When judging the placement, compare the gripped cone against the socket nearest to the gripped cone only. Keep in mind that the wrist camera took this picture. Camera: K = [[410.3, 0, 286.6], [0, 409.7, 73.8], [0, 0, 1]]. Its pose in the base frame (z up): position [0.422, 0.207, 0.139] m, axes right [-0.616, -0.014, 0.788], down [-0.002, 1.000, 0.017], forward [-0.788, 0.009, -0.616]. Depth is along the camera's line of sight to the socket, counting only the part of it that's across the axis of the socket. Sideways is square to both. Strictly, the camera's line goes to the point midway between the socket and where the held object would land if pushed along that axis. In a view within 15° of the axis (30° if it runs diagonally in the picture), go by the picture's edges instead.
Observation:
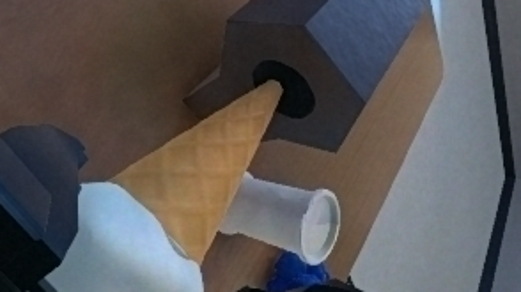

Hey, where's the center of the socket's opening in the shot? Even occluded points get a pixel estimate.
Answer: [282, 90]
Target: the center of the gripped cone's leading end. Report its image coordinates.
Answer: [277, 84]
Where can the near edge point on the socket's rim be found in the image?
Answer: [298, 72]
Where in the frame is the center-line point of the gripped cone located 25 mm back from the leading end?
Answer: [225, 142]
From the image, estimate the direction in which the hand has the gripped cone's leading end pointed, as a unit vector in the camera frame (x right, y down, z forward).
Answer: [0.54, -0.61, 0.58]
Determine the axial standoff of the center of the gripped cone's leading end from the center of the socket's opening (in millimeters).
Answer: 4
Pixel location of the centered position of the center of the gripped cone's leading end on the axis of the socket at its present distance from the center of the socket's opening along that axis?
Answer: [276, 97]
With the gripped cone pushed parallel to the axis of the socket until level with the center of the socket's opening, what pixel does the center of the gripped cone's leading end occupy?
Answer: [284, 77]
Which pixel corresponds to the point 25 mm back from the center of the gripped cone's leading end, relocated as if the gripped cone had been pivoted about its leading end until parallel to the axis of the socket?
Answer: [228, 140]
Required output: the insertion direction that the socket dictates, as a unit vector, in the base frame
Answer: [-0.81, -0.58, 0.00]
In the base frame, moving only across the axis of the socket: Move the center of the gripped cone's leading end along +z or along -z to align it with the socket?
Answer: -z
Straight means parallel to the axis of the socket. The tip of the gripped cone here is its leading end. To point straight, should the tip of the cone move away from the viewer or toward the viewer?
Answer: away
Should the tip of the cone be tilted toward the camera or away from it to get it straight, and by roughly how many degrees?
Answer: Away from the camera, 4°
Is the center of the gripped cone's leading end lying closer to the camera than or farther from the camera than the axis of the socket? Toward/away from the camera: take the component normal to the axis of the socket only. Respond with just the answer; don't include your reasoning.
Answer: closer
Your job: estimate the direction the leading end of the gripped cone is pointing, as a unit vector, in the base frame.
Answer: [-0.79, -0.61, 0.06]
